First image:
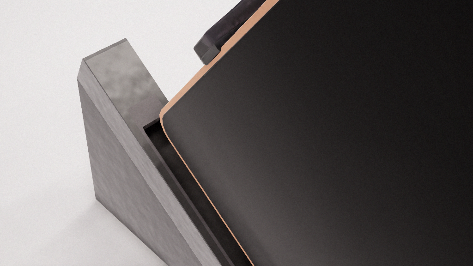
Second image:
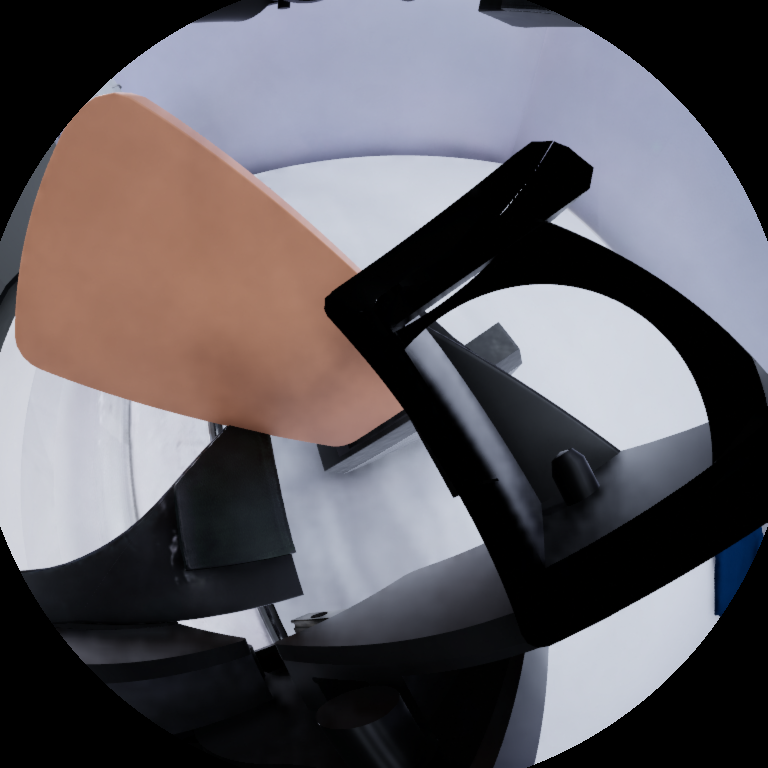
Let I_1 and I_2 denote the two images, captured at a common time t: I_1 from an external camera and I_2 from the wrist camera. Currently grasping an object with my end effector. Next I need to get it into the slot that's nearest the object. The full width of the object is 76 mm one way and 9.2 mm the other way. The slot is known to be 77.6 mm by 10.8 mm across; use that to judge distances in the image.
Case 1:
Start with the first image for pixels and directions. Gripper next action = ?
Shift the object 1.3 mm toward the bottom of the picture and 1.7 mm nearer to the camera. Then guide it straight in.
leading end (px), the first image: [219, 196]
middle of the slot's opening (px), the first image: [209, 204]
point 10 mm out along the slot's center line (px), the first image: [218, 201]
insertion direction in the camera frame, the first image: [-0.39, 0.25, 0.89]
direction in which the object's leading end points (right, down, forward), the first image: [-0.41, 0.24, 0.88]
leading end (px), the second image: [393, 407]
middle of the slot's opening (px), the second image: [397, 408]
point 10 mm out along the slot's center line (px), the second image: [389, 404]
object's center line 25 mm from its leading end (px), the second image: [366, 396]
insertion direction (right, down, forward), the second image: [0.50, 0.29, 0.81]
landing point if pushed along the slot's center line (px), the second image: [400, 410]
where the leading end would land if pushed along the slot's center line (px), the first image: [212, 199]
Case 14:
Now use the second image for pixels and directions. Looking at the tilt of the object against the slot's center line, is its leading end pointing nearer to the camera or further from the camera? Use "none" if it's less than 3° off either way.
none
